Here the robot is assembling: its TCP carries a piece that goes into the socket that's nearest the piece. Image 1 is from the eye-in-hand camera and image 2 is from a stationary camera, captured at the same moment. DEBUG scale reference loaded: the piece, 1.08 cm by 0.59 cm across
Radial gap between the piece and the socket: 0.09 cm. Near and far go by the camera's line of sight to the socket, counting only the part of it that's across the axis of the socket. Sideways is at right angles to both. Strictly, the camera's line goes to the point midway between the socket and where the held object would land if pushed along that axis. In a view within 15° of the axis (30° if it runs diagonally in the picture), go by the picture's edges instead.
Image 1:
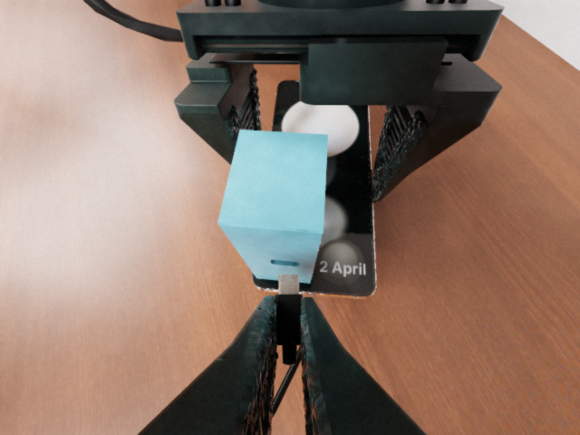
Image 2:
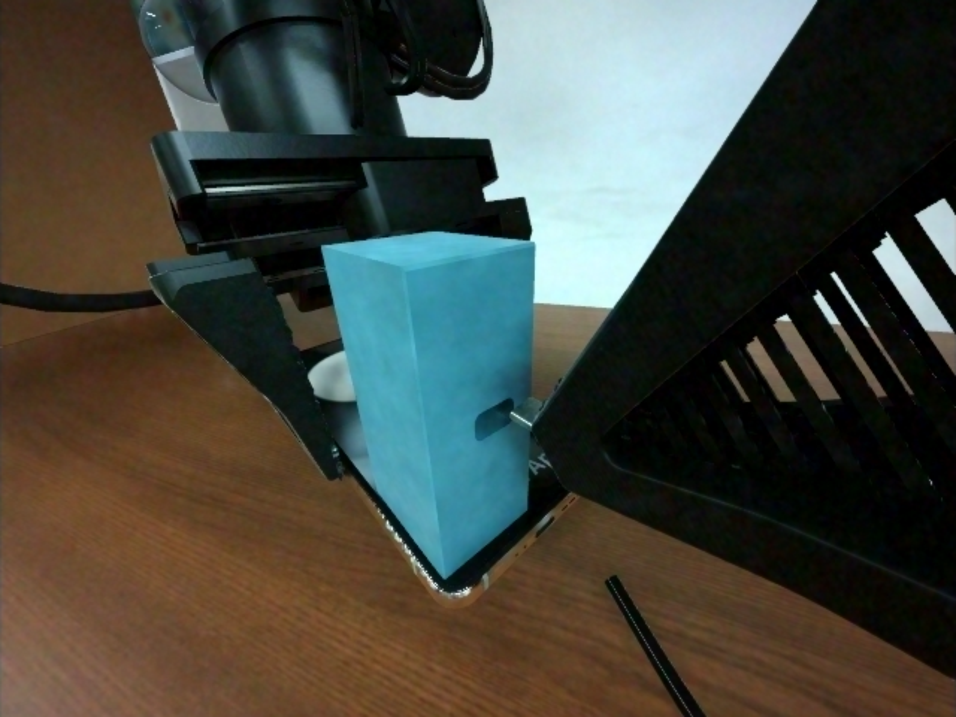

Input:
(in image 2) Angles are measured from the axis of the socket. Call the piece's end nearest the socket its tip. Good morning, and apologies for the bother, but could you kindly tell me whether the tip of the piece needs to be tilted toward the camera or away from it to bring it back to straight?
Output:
Away

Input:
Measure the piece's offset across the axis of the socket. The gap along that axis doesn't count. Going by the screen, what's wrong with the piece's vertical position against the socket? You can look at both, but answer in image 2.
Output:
It's high

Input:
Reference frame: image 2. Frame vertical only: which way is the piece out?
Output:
Toward the top

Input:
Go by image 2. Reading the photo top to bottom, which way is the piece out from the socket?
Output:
Toward the top
